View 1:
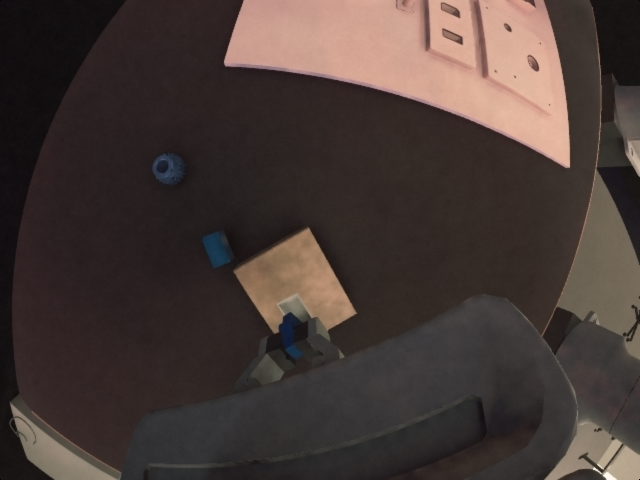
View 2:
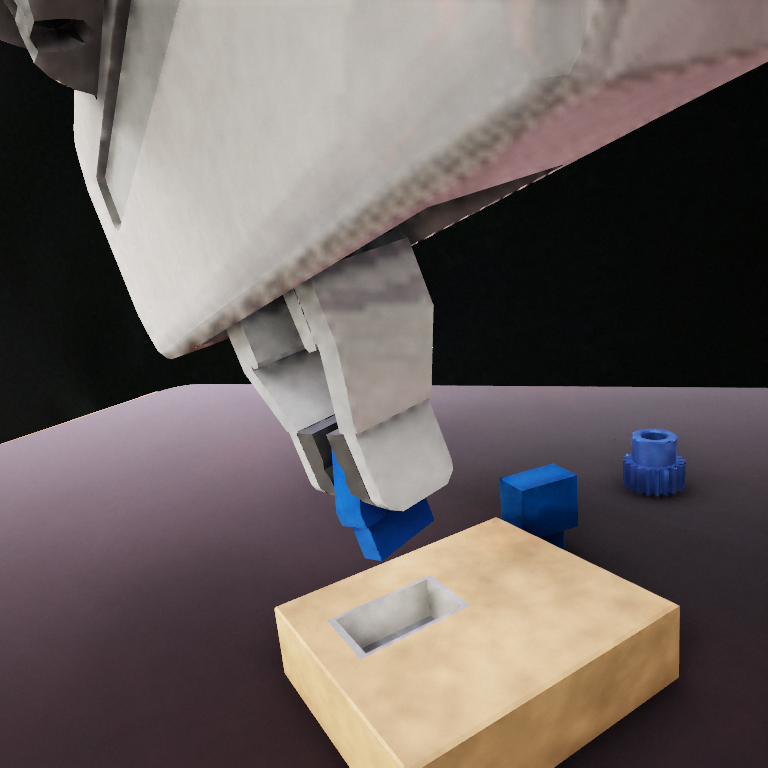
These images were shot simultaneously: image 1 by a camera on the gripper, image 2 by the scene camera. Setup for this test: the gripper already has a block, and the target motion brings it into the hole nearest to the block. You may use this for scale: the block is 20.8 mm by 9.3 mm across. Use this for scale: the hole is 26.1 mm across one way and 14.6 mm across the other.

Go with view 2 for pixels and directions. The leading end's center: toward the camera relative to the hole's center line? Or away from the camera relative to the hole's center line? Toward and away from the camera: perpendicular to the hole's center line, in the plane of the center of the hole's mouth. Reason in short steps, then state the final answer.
View 2: leading end at (400, 538), hole at (399, 612)
View 1: leading end at (296, 322), hole at (297, 315)
Let g be the gap along the axis, d the offset away from view 2's camera, and s the offset to the right in view 2
s ≈ 2.1 mm
In view 2 it looks 15.5 mm out along the axis: 0.83 g + 0.56 d = 15.5
In view 1 it looks -1.6 mm across the axis (right is positive): -0.99 d + 0.15 s = -1.6
Solving: g = 17.4 mm, d = 1.9 mm
Answer: away
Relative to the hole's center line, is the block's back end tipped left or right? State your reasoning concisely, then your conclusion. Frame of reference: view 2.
Leading end at (400, 538)
10 mm back along its center line: (384, 498)
If it were straight, that would be at (396, 497)
The difference has a component of 11.7 px left
At about 4.49 px/mm, that's 11.7 / 4.49 = 2.6 mm
Its back end leans asin(2.6 / 10) = 15° that way, so its leading end points right
Answer: left
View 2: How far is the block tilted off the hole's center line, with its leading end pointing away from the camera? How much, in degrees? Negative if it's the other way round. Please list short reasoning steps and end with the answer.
If it were straight, the block would be seen about 63° from end-on
It's seen about 68° from end-on
Its back end leans 68 - 63 = 5° away from the camera, so its leading end points toward the camera
Answer: -5
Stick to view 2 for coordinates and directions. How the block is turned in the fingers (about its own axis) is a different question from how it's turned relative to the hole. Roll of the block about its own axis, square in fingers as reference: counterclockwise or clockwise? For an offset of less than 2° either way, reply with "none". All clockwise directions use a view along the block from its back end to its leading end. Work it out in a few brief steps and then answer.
Across its leading end, its midline runs from (373, 560) to (426, 518)
Square in the fingers, that would run from (368, 558) to (431, 519)
So it's rolled about 12° counterclockwise
Answer: counterclockwise
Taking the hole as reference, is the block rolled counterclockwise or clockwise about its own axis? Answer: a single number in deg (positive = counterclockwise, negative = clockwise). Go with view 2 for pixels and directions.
12
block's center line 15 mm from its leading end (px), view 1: (295, 338)
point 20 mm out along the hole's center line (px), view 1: (299, 327)
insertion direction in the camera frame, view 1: [-0.14, -0.12, 0.98]
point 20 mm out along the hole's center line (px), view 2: (390, 533)
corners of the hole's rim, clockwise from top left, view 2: (334, 620), (427, 579), (463, 605), (365, 653)
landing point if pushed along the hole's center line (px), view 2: (407, 607)
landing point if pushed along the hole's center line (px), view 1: (294, 312)
